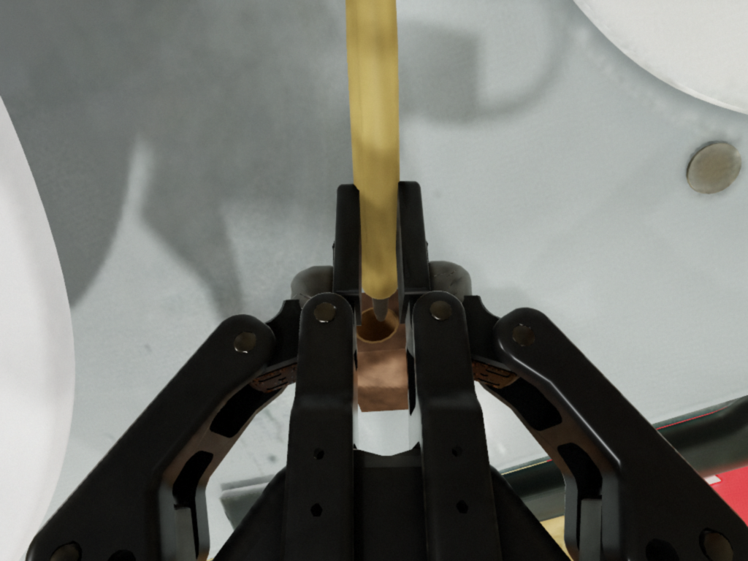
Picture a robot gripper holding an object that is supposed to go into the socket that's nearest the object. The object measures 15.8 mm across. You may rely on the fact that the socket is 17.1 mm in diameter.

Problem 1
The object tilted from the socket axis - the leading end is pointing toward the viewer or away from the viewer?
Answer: away
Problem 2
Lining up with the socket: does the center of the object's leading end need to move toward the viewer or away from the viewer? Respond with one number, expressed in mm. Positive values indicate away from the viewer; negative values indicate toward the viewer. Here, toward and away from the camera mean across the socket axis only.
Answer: -1.3
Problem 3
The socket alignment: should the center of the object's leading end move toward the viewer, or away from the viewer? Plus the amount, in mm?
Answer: toward, 1.3 mm
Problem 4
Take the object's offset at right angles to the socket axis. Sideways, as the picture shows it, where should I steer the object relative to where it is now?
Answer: Further left
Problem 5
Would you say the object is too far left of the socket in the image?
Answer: No
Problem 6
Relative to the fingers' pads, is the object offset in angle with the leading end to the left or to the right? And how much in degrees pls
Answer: right, 2°
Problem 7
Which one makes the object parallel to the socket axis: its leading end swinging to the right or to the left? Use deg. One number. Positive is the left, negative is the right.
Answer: -8
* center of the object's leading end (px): [381, 318]
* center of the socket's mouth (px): [375, 324]
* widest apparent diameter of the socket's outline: 41 px
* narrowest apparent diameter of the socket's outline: 32 px
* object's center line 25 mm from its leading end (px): [379, 275]
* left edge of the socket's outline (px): [355, 329]
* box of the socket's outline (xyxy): [355, 308, 396, 341]
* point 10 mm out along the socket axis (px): [371, 308]
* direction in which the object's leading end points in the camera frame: [0.03, 0.70, 0.71]
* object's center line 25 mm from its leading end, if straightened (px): [370, 275]
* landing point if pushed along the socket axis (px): [381, 320]
